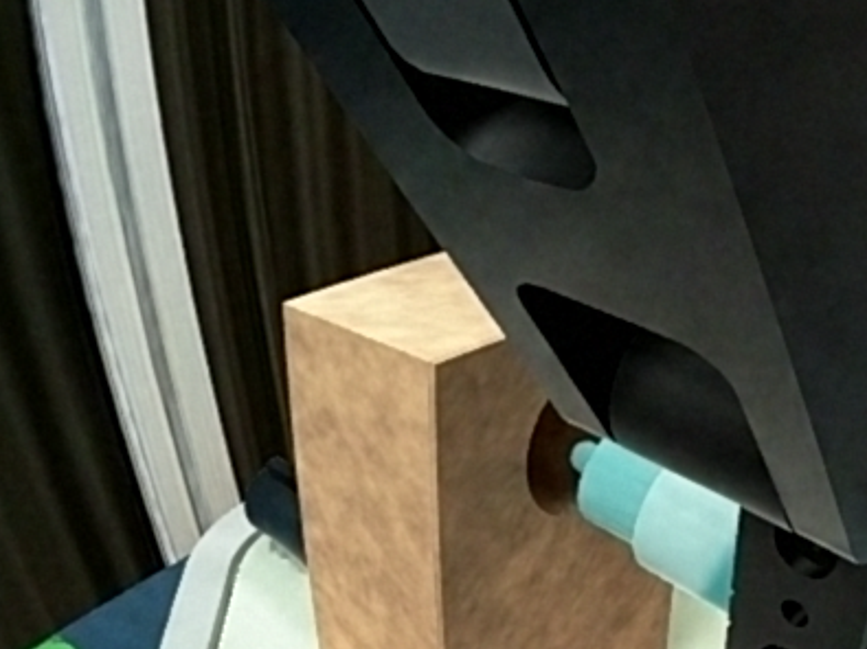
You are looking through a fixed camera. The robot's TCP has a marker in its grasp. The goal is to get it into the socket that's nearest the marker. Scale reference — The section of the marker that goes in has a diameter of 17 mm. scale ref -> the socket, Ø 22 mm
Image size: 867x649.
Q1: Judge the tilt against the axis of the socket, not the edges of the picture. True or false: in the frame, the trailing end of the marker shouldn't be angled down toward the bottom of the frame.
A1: True
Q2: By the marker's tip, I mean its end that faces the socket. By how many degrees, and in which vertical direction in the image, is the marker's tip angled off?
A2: 3° up
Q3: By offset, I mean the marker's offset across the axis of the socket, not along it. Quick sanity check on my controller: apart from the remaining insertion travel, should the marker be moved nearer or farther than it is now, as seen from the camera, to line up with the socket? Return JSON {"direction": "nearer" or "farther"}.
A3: {"direction": "farther"}
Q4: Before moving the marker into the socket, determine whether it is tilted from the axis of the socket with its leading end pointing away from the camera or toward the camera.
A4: toward
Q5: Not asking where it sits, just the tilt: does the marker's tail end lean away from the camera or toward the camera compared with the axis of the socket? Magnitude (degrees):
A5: away, 4°
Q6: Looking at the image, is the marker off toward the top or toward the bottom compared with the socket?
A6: It's off toward the bottom of the image.
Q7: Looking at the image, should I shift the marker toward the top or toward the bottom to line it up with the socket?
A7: Shift it toward the top of the image.
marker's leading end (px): (575, 450)
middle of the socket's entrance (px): (586, 437)
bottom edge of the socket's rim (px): (550, 515)
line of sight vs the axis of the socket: 54°
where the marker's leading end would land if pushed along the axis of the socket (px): (567, 447)
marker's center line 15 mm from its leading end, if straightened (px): (667, 493)
